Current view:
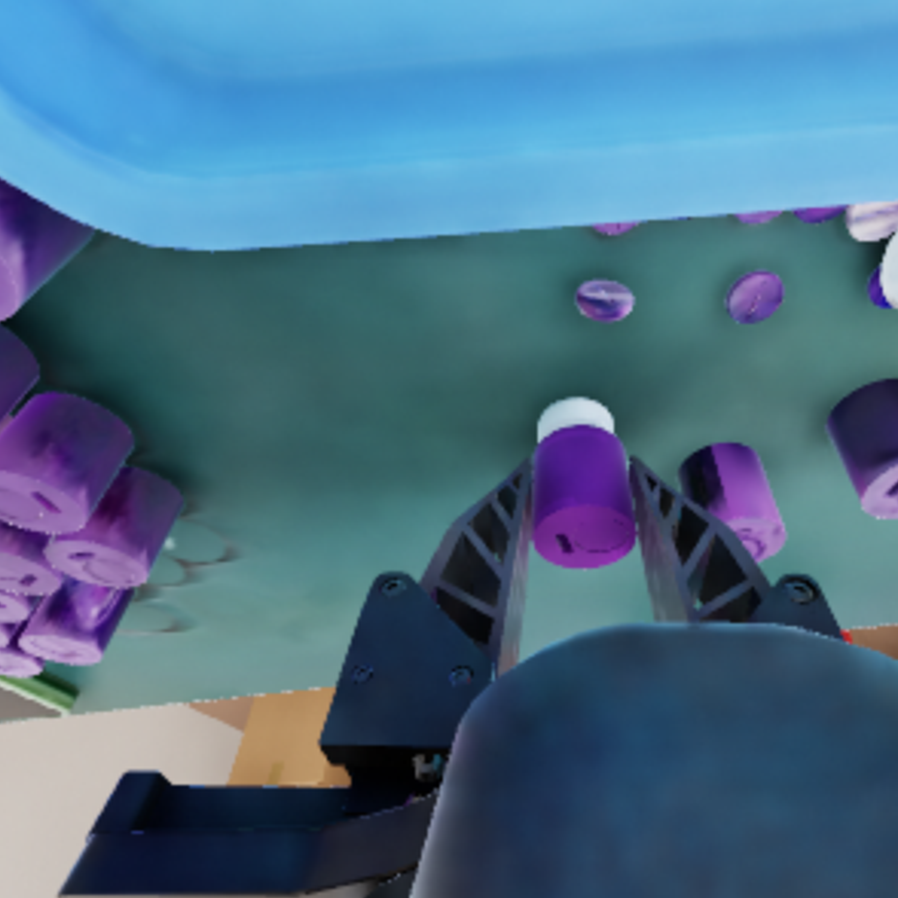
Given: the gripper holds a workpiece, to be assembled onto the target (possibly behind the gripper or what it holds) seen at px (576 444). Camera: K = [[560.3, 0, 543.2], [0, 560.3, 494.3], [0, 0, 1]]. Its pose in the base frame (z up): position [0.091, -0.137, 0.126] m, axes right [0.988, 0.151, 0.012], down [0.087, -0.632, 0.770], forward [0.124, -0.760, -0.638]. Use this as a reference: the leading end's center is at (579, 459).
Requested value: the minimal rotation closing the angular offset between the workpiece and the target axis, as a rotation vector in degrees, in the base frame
[2, 1, 0]

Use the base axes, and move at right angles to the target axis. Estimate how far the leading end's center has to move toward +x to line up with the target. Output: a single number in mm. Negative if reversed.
-1.0

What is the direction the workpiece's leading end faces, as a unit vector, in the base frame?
[0.01, -0.04, -1.00]

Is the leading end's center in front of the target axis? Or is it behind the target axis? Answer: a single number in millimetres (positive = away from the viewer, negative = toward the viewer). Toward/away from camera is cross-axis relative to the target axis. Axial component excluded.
2.5

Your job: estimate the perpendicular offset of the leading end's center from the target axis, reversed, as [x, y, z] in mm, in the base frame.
[-1.0, 2.3, 0.0]
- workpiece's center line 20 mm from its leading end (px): (582, 510)
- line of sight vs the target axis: 45 degrees
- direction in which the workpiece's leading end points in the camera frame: [-0.01, -0.74, 0.67]
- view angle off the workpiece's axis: 44 degrees
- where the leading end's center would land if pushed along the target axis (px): (578, 450)
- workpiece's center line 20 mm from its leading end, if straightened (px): (583, 512)
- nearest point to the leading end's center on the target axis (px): (577, 453)
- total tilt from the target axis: 2 degrees
